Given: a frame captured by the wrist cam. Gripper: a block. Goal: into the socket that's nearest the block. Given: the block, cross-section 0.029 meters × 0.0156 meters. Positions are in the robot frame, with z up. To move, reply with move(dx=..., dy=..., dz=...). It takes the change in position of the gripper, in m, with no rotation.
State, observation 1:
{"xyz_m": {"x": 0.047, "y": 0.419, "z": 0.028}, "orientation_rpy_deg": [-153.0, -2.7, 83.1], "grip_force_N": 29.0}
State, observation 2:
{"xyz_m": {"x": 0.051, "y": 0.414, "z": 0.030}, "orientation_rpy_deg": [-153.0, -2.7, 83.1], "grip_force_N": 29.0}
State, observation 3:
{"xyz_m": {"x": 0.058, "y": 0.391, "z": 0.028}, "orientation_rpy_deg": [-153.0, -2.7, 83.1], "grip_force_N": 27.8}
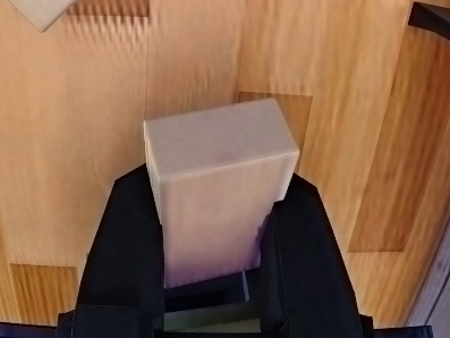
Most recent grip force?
27.8 N
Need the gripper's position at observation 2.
{"x": 0.051, "y": 0.414, "z": 0.030}
